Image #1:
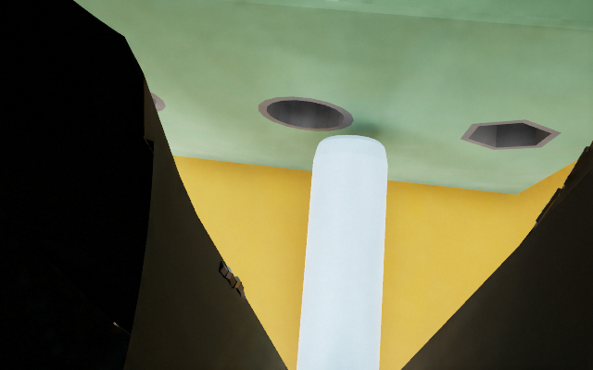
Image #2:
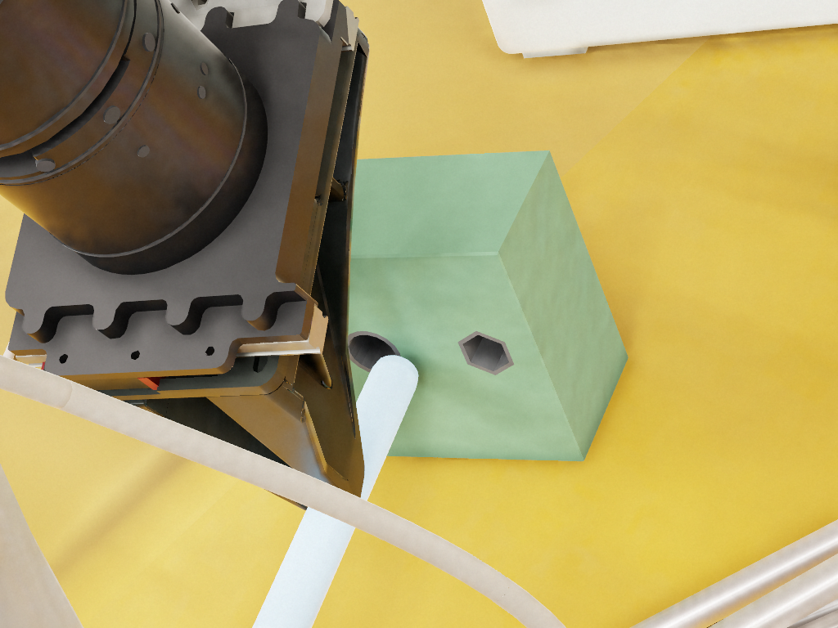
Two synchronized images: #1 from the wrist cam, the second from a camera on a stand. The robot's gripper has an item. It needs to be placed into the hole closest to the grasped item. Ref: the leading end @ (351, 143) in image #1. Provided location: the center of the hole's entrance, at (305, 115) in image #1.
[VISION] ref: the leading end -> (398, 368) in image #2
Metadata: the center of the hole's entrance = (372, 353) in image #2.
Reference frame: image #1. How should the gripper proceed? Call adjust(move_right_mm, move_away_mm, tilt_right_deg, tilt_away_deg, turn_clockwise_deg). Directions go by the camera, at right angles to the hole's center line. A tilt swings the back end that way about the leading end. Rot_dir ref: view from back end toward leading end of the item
adjust(-9.0, -2.0, -3, 0, 0)
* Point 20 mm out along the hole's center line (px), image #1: (290, 223)
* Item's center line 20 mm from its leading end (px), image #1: (344, 253)
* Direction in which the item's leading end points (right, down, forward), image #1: [0.08, -0.97, 0.21]
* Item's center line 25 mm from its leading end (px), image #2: (369, 432)
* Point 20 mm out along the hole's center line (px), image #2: (345, 403)
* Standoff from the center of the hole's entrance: 4 mm
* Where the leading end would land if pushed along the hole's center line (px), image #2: (403, 359)
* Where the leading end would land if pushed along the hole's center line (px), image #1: (353, 124)
